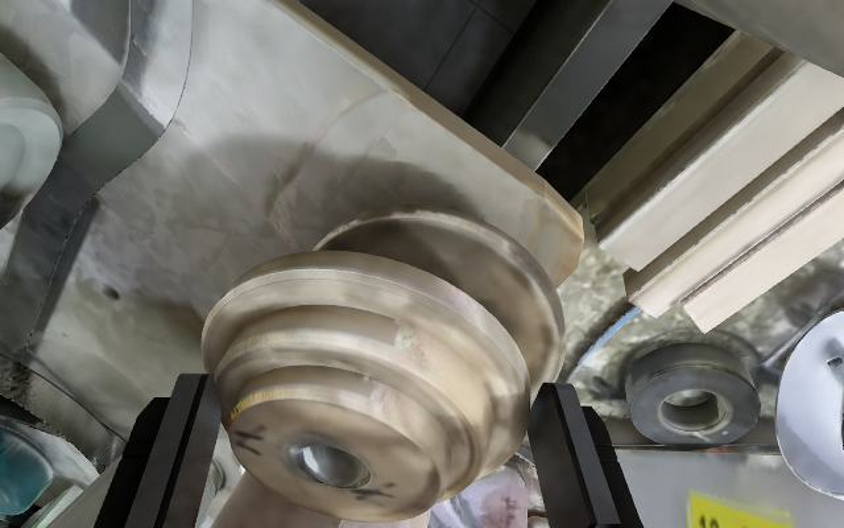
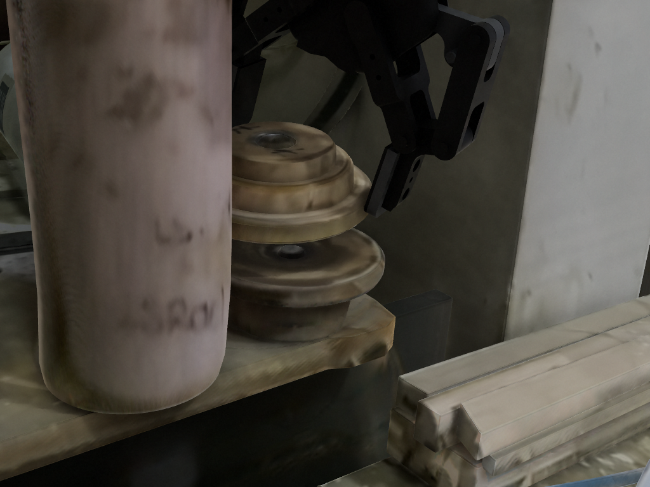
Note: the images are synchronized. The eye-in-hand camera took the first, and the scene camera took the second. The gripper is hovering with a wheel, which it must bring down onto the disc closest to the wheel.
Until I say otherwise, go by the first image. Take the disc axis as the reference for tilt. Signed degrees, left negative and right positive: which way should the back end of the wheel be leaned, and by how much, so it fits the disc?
-3°

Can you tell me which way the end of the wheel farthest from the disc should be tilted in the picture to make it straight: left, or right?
Left

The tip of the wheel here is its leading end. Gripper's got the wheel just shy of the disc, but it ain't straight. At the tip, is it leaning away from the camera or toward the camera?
Toward

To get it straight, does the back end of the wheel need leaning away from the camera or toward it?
Toward the camera

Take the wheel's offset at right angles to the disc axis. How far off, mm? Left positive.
11 mm
